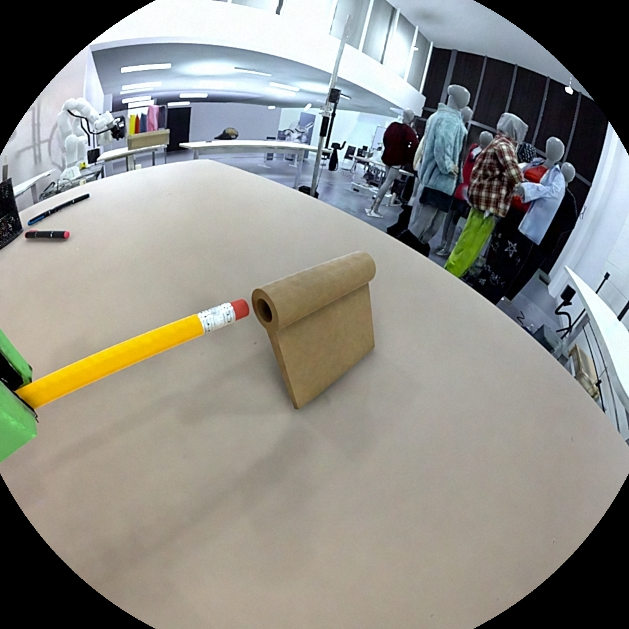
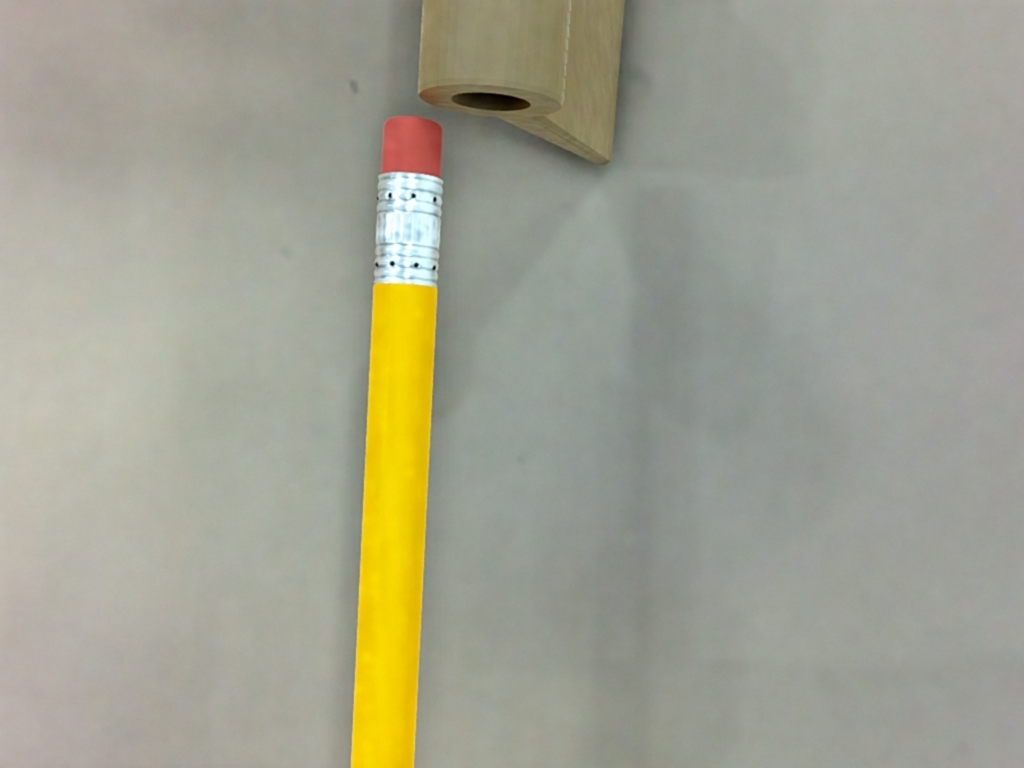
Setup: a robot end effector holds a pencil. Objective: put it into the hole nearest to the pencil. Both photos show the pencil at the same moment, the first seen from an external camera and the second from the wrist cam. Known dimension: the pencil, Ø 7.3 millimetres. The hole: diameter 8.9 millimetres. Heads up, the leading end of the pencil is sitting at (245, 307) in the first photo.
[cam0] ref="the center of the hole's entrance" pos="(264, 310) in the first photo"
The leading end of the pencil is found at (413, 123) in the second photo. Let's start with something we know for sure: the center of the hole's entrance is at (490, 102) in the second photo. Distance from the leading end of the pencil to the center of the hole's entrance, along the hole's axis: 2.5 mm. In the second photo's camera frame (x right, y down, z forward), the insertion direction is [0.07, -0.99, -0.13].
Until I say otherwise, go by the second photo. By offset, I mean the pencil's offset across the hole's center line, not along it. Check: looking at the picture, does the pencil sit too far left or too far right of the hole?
Too far left

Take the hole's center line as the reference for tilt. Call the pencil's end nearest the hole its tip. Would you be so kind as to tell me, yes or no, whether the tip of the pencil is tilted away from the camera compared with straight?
Yes

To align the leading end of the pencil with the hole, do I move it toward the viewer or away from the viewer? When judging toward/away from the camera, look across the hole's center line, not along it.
toward

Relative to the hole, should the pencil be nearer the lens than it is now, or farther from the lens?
Nearer
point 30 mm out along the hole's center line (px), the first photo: (182, 349)
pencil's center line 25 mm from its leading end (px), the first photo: (181, 331)
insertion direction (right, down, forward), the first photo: [0.70, -0.38, 0.60]
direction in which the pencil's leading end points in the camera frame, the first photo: [0.68, -0.32, 0.66]
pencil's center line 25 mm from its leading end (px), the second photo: (402, 344)
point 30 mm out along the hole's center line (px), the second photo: (472, 371)
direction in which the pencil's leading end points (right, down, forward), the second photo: [0.05, -1.00, -0.04]
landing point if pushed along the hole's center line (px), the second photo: (414, 100)
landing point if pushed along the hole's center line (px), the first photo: (250, 304)

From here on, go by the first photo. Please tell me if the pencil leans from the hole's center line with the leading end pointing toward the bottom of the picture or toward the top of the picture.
down

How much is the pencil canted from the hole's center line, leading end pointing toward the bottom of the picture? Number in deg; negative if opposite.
+3
